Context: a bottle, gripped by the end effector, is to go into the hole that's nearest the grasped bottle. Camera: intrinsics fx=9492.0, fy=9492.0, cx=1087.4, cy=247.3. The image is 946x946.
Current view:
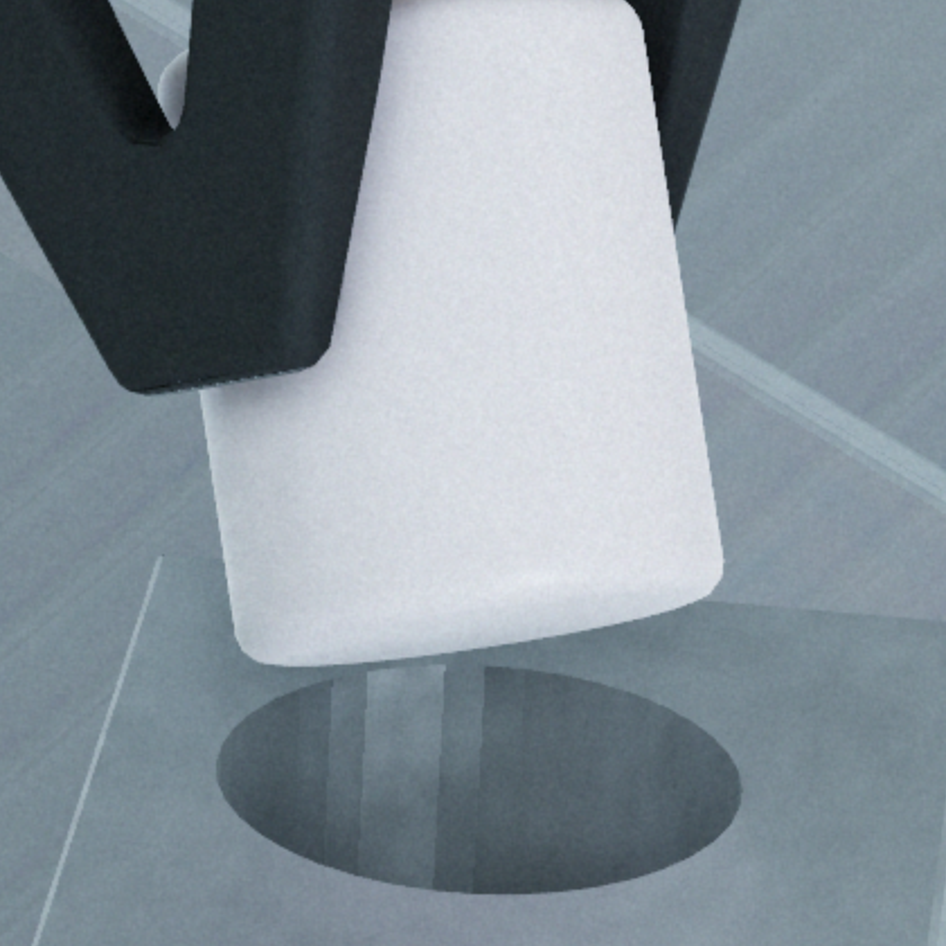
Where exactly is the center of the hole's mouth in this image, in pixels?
(479, 776)

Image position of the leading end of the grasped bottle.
(484, 629)

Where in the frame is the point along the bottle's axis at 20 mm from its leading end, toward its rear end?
(437, 311)

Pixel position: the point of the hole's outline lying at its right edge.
(742, 790)

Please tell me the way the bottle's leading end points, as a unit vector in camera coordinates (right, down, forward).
[0.15, 0.98, -0.11]

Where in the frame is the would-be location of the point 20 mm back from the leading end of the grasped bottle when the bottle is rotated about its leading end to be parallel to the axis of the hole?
(501, 332)

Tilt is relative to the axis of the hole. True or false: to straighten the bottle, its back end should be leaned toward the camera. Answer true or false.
true

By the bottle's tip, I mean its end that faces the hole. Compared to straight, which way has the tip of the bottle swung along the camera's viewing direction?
Toward the camera

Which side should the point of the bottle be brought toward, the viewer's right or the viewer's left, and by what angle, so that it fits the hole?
The viewer's left, 12°

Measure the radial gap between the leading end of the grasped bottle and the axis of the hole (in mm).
0
